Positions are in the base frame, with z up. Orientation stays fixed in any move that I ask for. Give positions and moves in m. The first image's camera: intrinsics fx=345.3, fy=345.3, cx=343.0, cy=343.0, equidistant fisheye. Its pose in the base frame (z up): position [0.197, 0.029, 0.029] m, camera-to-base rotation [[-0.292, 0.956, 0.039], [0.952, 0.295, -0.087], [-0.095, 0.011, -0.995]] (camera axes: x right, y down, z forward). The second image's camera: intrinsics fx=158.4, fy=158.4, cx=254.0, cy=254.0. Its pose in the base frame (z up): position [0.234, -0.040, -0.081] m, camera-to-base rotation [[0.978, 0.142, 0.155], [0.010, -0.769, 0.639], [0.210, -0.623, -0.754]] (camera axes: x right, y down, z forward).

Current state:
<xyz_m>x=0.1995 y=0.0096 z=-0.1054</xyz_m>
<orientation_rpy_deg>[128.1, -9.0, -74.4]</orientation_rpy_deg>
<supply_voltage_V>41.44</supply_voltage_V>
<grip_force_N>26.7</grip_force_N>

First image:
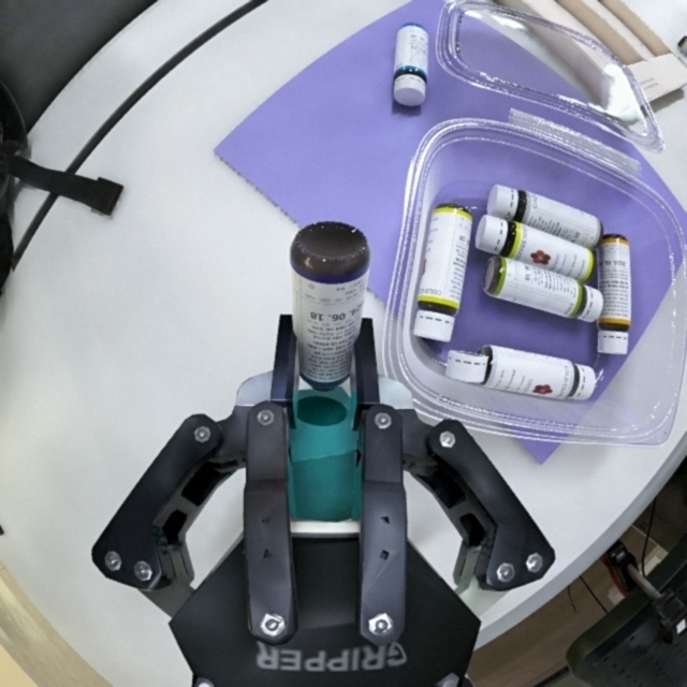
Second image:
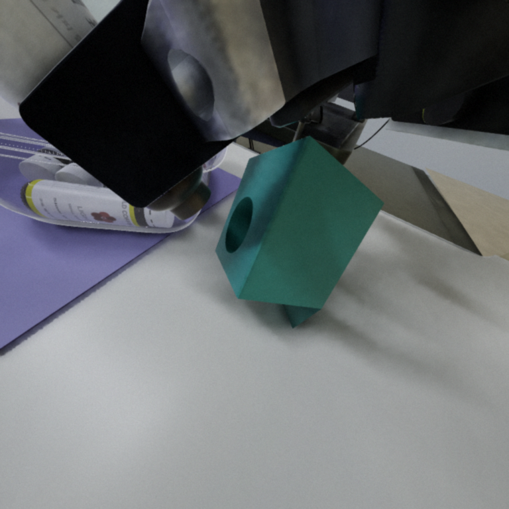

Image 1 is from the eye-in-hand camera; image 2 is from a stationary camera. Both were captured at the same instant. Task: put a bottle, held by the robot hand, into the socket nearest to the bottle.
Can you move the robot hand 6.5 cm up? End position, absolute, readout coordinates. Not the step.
x=0.1995 y=0.0096 z=-0.0404
